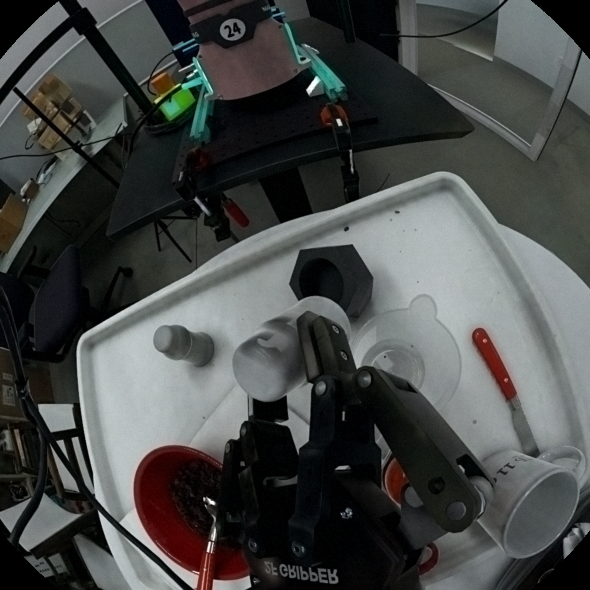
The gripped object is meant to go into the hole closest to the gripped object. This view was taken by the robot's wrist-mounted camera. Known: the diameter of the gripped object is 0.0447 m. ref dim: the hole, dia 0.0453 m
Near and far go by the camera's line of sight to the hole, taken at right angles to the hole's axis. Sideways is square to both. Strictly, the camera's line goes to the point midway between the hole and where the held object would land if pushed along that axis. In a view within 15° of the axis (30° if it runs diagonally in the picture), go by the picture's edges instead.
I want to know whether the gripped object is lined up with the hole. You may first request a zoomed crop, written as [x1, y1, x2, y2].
[170, 180, 480, 490]
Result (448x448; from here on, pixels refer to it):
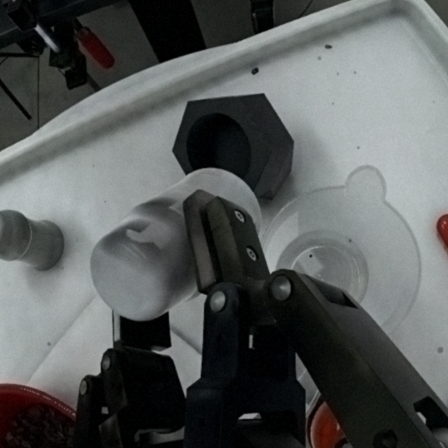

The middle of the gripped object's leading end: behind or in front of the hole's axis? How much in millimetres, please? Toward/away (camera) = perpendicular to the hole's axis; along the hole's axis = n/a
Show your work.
Leading end at (215,215), hole at (217,151)
Gap along the axis ≈ 48.0 mm
Pushed straight in, it lands at (262,187)
Its miss has a component of 26.9 px toward the viewer
Scale that way ≈ 1.46 px/mm
Offset = 26.9 / 1.46 = 18.4 mm
Final answer: in front, 18.4 mm

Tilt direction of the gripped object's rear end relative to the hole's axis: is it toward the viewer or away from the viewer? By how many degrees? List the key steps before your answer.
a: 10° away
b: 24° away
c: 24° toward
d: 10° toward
If it were straight, the gripped object would be seen about 40° from end-on
It's seen about 30° from end-on
Its rear end leans 40 - 30 = 10° toward the viewer, so its leading end points away from the viewer
Final answer: d
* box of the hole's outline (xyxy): [186, 112, 251, 188]
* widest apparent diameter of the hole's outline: 77 px
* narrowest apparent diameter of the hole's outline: 63 px
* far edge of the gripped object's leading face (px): (177,230)
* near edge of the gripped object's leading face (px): (257,198)
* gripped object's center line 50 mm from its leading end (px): (156,258)
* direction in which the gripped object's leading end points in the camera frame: [0.48, -0.19, 0.86]
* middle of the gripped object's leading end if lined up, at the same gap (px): (163,170)
